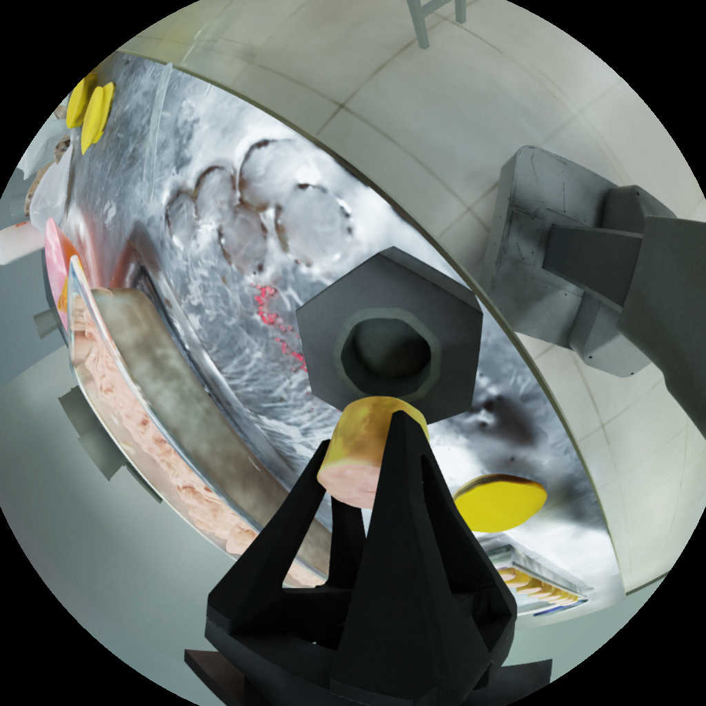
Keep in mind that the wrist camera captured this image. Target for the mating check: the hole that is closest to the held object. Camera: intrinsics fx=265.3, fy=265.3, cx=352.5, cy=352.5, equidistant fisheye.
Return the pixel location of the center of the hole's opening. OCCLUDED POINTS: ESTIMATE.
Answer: [384, 361]

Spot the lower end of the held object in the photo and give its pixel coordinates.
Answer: [383, 422]

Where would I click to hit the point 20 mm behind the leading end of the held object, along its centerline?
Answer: [376, 463]

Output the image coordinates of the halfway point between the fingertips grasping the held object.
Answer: [368, 432]

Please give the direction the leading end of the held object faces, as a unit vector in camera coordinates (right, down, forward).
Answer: [0.20, -0.57, 0.80]

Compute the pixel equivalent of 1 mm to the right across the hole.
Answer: 2.4

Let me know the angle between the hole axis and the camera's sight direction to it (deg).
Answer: 31.5

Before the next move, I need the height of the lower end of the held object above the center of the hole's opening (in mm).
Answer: 14.7

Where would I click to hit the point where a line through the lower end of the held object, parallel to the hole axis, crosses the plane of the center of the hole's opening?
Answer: [390, 401]

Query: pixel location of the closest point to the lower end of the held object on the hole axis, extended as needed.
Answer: [376, 380]

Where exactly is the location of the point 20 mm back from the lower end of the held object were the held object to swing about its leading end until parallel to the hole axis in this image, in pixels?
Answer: [370, 458]

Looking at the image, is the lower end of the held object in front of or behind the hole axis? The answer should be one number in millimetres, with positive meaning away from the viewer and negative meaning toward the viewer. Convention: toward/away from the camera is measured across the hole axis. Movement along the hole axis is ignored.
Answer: 18.8

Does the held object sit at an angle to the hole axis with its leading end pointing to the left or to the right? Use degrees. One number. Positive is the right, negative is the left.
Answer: -8.0

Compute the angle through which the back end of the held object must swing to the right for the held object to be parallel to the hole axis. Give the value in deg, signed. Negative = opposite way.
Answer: -8.0

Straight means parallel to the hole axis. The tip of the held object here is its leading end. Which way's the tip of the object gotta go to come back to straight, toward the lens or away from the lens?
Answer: Away

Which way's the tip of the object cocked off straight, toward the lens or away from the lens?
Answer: Toward

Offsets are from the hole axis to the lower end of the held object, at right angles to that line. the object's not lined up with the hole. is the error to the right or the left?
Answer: to the right

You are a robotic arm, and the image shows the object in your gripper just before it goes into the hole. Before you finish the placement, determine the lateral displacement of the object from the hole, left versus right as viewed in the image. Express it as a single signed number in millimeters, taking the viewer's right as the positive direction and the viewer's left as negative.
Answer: +8.6 mm
